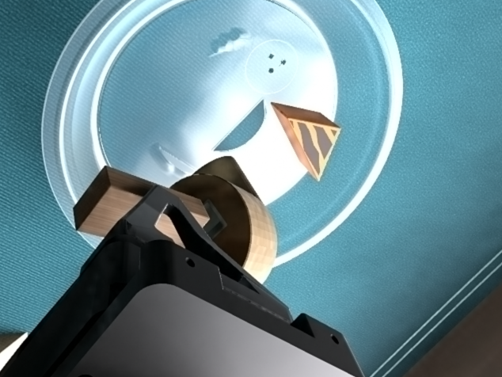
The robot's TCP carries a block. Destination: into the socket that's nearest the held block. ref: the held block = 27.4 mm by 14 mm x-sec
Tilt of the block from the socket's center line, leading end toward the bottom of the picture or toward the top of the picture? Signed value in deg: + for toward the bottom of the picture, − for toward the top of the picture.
1
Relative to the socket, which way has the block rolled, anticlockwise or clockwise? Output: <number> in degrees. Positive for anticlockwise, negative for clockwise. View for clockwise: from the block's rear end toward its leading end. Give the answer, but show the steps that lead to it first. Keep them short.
Across its leading end, its midline runs from (174, 245) to (205, 208)
Matched to the socket, that would run from (174, 246) to (205, 208)
So it's rolled about 1° clockwise
Final answer: -1
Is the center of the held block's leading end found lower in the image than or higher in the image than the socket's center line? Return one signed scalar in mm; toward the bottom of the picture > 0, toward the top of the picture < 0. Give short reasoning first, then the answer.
Leading end at (189, 227), socket at (195, 232)
Gap along the axis ≈ 6.8 mm
Pushed straight in, it lands at (196, 229)
Its miss has a component of 3.2 px toward the top of the picture
Scale that way ≈ 1.99 px/mm
Offset = 3.2 / 1.99 = 1.6 mm
Final answer: -1.6
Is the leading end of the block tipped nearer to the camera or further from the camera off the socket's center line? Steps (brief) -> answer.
Leading end at (189, 227)
50 mm back along its center line: (107, 202)
If it were straight, that would be at (130, 210)
The difference has a component of 27.8 px further from the camera
At about 1.74 px/mm, that's 27.8 / 1.74 = 16.0 mm
Its rear end leans asin(16.0 / 50) = 19° that way, so its leading end points nearer to the camera
Final answer: nearer
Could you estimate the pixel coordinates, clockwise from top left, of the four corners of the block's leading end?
(200, 199), (210, 218), (178, 256), (170, 235)
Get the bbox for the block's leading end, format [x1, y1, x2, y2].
[170, 199, 210, 256]
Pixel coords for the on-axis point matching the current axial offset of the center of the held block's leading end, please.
(189, 230)
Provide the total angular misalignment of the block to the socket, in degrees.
19°
